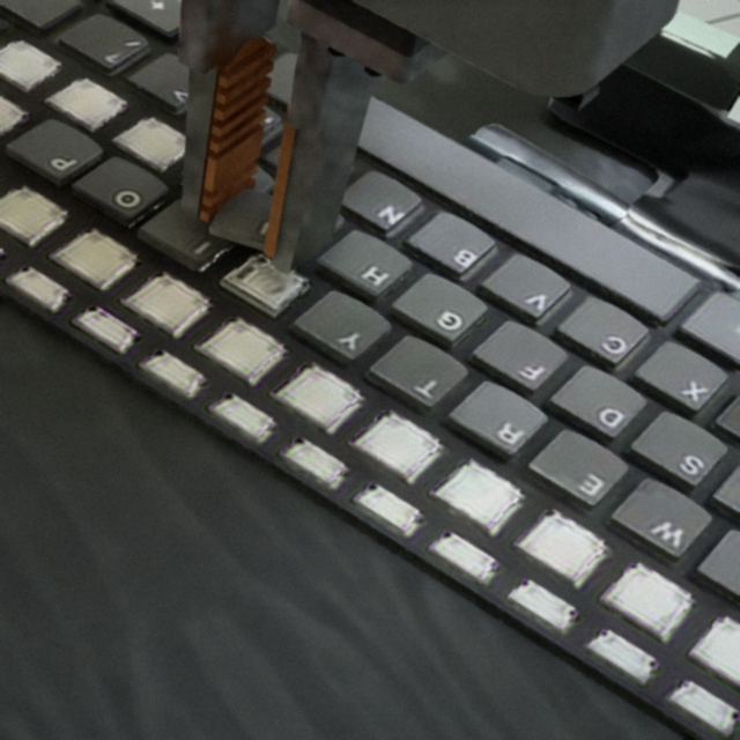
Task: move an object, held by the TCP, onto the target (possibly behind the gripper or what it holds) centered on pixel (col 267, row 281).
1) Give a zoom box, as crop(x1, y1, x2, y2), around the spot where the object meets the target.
crop(140, 150, 320, 330)
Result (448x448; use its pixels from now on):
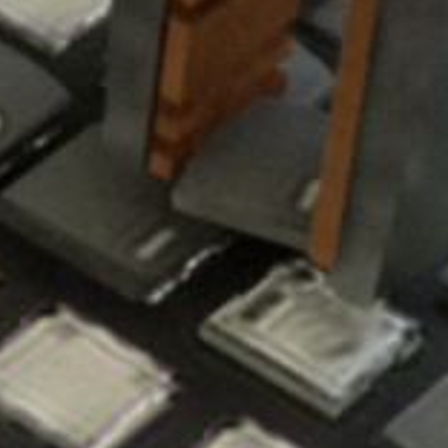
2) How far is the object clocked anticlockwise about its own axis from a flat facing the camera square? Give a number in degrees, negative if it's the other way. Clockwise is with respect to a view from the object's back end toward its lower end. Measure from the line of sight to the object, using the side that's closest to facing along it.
-13
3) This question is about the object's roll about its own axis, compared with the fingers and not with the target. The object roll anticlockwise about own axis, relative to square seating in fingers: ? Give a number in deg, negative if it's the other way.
18
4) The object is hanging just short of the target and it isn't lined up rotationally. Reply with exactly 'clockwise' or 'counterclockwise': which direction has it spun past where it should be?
counterclockwise
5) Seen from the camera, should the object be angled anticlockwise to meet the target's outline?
No
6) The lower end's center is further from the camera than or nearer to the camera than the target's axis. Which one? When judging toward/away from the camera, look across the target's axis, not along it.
Further
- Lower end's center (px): [289, 181]
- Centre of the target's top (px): [316, 326]
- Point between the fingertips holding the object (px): [291, 182]
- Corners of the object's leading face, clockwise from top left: [232, 99], [405, 154], [347, 264], [170, 207]
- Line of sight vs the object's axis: 50°
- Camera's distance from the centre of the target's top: 47.4 cm
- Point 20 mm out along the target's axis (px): [349, 139]
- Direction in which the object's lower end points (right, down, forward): [-0.15, 0.72, 0.68]
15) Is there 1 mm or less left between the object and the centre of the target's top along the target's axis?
No
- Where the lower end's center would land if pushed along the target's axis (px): [276, 253]
